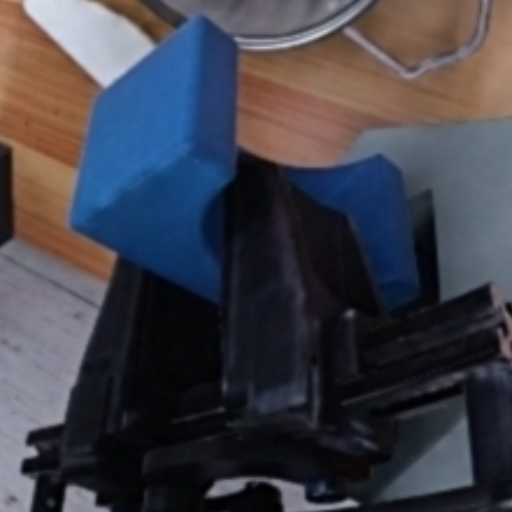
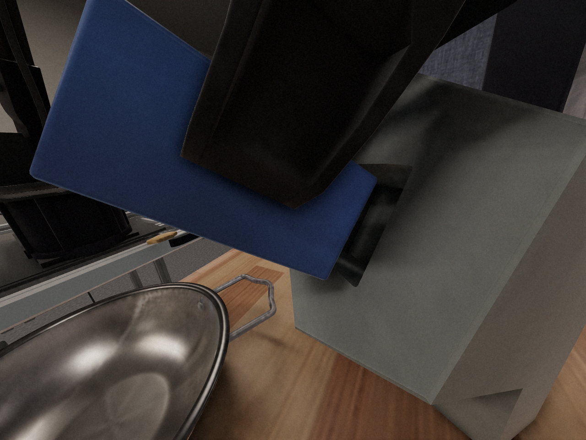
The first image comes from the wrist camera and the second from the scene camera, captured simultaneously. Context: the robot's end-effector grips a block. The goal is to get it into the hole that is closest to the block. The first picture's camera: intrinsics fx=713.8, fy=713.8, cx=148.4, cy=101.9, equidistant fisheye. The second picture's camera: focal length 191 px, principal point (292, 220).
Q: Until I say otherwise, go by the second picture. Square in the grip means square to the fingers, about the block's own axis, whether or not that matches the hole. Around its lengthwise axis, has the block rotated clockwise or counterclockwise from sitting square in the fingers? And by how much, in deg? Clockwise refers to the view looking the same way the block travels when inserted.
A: counterclockwise, 1°
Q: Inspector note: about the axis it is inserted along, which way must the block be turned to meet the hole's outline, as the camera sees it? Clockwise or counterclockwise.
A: clockwise
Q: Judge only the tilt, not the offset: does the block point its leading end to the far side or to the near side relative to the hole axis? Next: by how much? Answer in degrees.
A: near side, 3°
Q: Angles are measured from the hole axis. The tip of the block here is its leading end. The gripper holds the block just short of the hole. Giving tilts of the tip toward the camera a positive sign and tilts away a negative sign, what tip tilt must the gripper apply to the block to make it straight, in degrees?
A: -3°
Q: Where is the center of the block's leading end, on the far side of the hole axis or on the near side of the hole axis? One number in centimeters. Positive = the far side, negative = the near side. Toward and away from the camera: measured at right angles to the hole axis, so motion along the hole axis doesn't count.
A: 0.0
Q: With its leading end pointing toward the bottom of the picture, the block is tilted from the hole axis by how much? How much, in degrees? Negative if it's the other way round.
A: 6
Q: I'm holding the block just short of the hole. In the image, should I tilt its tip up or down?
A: Up
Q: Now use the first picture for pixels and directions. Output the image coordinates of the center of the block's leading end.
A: (353, 259)
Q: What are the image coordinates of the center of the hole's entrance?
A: (368, 286)
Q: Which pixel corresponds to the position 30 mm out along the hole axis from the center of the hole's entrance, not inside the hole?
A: (269, 217)
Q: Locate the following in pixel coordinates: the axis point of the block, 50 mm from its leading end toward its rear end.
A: (177, 143)
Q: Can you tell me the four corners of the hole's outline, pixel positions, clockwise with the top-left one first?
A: (309, 249), (431, 186), (443, 332), (300, 383)
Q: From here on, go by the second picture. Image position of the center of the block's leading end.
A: (327, 219)
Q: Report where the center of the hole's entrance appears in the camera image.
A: (345, 213)
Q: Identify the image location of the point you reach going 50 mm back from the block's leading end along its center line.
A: (161, 134)
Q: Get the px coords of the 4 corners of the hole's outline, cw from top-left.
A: (338, 162), (416, 164), (356, 289), (305, 240)
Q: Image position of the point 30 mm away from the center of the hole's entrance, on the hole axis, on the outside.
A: (262, 180)
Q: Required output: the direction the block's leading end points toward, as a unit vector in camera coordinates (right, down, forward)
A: [0.84, 0.39, 0.37]
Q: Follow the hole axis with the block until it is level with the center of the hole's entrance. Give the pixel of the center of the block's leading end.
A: (340, 223)
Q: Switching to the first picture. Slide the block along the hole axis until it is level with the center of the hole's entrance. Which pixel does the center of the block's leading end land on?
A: (369, 270)
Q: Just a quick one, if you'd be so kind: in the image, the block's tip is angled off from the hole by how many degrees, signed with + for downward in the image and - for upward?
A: -2°
